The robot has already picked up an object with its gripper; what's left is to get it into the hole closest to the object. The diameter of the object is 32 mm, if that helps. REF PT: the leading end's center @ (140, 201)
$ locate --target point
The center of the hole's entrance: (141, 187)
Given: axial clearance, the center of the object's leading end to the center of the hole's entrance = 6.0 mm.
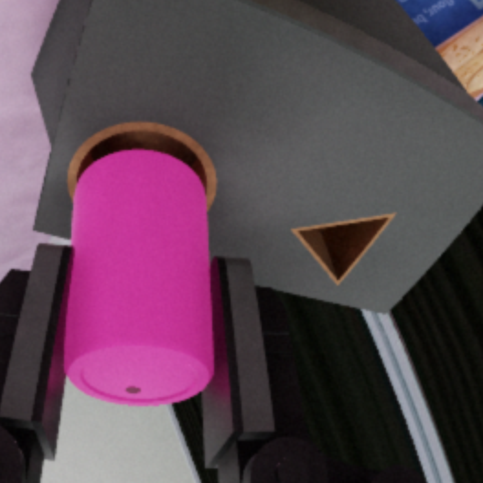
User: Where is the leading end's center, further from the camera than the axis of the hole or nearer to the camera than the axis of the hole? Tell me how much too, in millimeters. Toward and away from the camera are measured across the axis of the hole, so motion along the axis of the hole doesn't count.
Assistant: 0.0 mm

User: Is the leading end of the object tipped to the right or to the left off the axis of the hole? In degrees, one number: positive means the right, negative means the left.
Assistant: -0.4

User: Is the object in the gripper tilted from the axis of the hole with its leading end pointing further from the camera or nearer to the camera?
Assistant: Nearer

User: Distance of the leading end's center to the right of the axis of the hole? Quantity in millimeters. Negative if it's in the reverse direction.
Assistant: -0.2

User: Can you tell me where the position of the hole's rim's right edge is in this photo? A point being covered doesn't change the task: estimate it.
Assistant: (206, 190)

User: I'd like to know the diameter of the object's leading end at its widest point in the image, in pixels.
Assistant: 131 px

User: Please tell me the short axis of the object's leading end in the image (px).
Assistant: 95 px

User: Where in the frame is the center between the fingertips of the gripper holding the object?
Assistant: (139, 304)

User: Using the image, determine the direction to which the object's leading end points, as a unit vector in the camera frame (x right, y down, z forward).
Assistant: [0.01, -0.71, 0.70]

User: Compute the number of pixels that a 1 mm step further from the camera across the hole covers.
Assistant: 3.2

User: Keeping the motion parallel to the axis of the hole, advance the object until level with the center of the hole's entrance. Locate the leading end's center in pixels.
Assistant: (140, 186)
